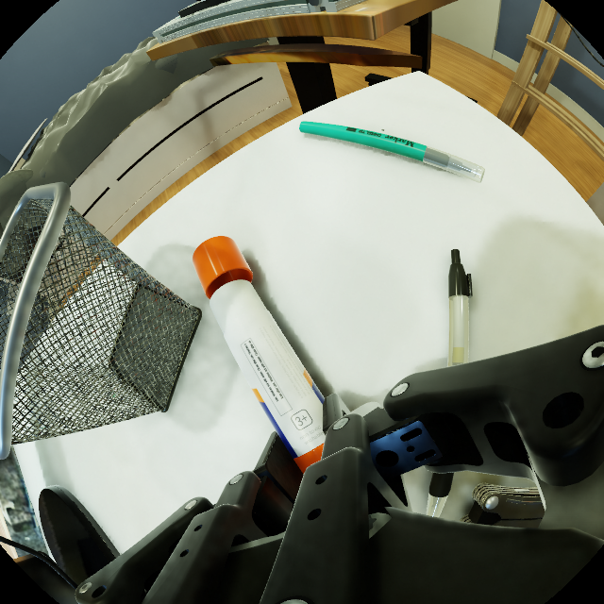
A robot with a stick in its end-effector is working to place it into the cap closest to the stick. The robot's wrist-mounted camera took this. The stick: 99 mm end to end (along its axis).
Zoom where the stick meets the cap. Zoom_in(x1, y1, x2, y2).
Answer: zoom_in(130, 210, 360, 440)
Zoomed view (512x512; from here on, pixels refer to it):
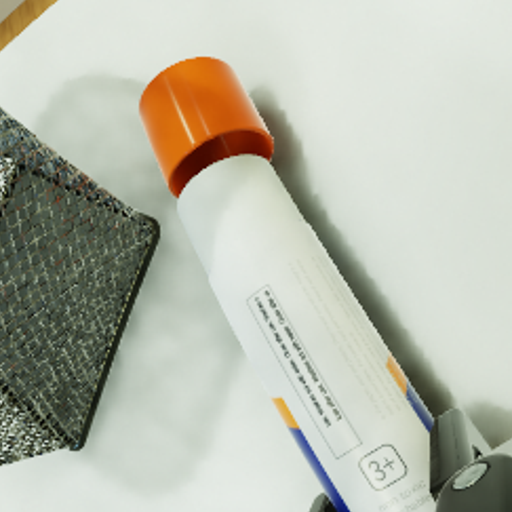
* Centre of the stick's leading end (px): (225, 192)
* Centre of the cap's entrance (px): (222, 167)
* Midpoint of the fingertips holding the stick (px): (416, 494)
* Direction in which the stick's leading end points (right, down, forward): [-0.52, -0.75, 0.40]
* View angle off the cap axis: 59 degrees
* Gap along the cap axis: 5.0 mm
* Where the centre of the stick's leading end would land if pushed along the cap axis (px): (217, 175)
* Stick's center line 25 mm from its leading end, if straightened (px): (271, 282)
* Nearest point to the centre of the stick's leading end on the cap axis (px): (230, 184)
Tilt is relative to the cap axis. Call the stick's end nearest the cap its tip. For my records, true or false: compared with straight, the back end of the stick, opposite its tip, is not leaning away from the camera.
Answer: True
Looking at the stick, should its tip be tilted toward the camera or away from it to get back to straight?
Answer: toward
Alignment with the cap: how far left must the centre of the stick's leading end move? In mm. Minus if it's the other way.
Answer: -1.8
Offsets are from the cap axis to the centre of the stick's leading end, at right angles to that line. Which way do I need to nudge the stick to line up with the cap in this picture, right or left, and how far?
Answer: Right, 1.8 mm
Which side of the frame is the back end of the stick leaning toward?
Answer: Right
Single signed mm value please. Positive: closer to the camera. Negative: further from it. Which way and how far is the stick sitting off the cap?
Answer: -2.3
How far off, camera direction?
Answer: 2.3 mm too far from the camera.
